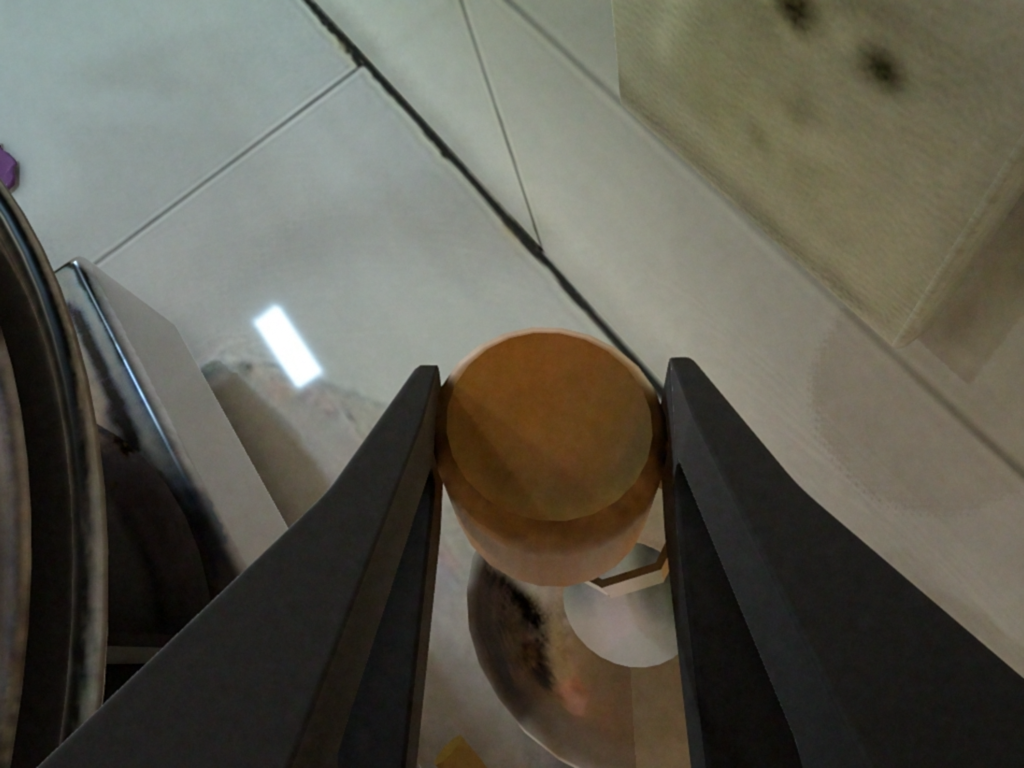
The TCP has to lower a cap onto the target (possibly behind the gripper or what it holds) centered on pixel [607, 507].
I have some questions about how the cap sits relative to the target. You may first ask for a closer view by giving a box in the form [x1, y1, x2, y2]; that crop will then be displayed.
[360, 368, 760, 768]
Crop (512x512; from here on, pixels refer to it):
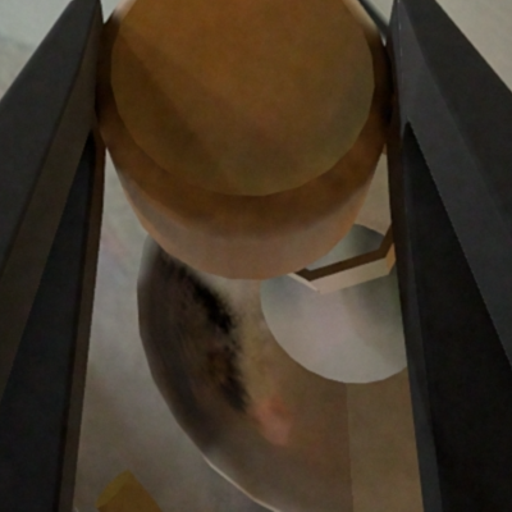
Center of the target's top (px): (316, 178)
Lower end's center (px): (243, 153)
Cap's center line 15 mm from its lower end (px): (249, 113)
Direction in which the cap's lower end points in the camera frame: [0.00, 0.44, 0.90]
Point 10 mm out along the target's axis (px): (310, 165)
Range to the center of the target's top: 14.5 cm
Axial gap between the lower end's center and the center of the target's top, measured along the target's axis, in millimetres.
Hard to tell from nearly end-on: about 4 to 19 mm. A look from the side would settle it.
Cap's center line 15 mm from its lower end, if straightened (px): (225, 129)
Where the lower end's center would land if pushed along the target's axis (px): (255, 169)
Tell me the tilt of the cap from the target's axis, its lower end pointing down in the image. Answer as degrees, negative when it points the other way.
7
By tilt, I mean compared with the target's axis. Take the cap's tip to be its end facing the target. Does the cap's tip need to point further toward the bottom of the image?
No
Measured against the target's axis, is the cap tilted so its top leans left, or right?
Right
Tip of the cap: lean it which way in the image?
Right
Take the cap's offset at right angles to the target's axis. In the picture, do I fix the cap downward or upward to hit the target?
Fix it downward in the picture.
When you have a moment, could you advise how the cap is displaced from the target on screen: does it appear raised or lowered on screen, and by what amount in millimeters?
Raised, 1.6 mm
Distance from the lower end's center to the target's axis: 8.9 mm
